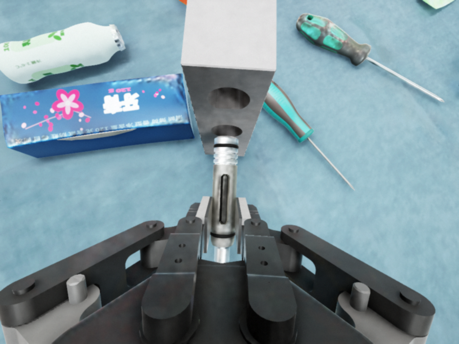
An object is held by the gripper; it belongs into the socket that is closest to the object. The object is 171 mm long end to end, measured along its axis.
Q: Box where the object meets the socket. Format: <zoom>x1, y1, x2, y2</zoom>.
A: <zoom>180, 90, 300, 210</zoom>
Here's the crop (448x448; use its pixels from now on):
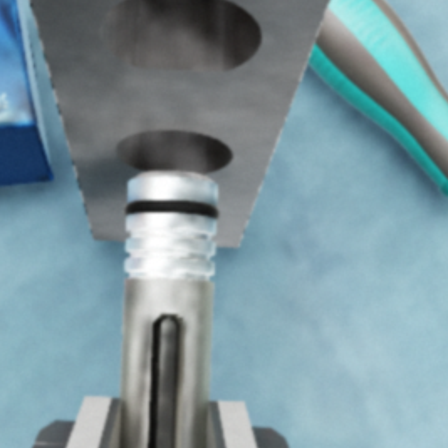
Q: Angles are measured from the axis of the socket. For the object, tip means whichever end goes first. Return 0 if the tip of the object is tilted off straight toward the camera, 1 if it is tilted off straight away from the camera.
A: 0
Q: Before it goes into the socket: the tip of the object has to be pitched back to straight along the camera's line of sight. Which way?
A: Away from the lens
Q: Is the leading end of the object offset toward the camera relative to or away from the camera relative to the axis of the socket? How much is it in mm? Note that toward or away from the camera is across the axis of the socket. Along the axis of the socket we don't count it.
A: toward, 4.0 mm
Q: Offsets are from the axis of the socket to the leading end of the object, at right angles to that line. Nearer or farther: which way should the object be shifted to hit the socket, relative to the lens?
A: Farther
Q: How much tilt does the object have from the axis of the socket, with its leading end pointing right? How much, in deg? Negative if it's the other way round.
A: -1
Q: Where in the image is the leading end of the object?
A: x=173, y=177
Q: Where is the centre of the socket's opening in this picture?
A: x=174, y=154
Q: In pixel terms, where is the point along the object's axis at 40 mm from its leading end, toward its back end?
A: x=165, y=382
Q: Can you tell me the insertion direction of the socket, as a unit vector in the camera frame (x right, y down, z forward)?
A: [0.05, -0.98, 0.20]
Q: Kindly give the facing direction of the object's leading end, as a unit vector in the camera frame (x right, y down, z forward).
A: [0.04, -1.00, 0.02]
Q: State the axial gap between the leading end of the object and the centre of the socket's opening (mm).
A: 6.3 mm
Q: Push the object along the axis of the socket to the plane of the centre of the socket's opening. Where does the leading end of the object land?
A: x=174, y=146
